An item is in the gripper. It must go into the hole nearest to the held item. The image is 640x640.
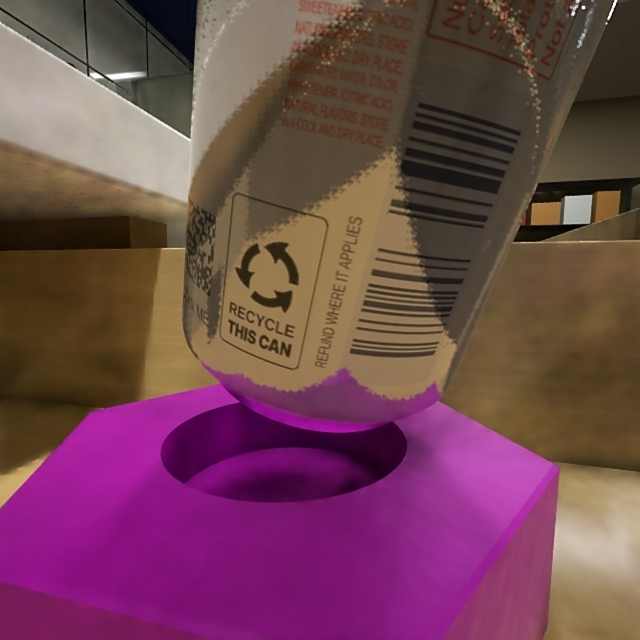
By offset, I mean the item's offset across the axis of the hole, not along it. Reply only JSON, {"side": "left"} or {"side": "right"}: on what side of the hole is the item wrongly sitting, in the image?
{"side": "right"}
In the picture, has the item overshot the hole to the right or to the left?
It has overshot to the right.
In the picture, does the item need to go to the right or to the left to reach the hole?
It needs to go to the left.
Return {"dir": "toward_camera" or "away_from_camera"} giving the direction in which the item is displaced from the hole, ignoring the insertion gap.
{"dir": "toward_camera"}
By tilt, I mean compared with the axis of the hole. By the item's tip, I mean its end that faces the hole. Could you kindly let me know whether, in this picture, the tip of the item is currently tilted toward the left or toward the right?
The tip is tilted toward the left.
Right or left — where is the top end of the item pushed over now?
It is pushed over to the right.
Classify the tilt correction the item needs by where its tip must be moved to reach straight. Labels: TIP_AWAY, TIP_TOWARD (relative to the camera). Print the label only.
TIP_TOWARD
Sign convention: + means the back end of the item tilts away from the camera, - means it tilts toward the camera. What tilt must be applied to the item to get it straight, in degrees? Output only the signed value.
+20.1
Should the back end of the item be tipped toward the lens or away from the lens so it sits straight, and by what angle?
Away from the lens, 20.1°
